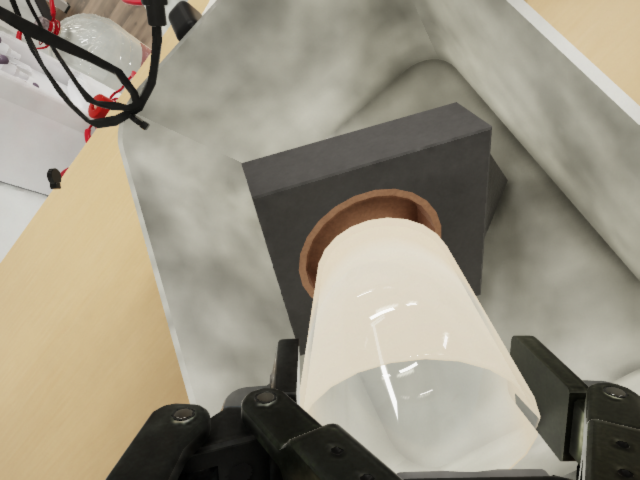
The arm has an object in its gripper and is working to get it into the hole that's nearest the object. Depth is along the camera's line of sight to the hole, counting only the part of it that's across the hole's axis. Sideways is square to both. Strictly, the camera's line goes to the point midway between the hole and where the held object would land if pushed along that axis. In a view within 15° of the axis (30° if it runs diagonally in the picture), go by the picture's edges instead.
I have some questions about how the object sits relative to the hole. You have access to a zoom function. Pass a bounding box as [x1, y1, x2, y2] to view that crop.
[240, 120, 600, 480]
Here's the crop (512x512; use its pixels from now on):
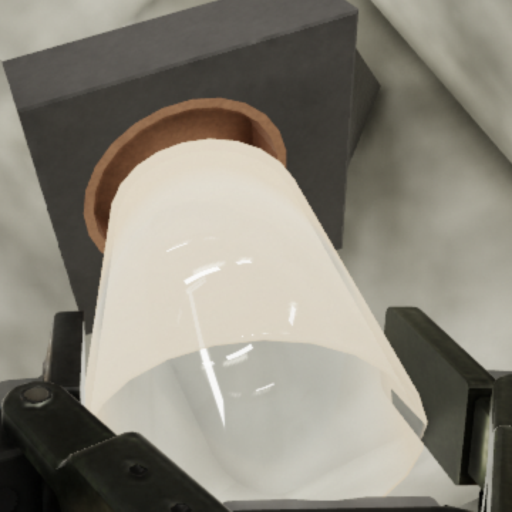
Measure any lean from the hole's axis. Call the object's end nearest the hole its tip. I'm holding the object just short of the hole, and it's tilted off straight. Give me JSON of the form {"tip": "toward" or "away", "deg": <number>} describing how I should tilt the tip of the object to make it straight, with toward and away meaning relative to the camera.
{"tip": "toward", "deg": 9}
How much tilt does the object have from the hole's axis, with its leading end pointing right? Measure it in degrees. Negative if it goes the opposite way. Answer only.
13
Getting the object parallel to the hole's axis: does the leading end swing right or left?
left
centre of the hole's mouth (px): x=188, y=192
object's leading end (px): x=205, y=220
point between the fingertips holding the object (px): x=228, y=331
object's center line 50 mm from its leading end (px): x=228, y=344
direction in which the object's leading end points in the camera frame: [0.00, -0.56, 0.83]
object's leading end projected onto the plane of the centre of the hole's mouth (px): x=188, y=192
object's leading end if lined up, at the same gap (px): x=205, y=220
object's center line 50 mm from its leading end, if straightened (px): x=279, y=343
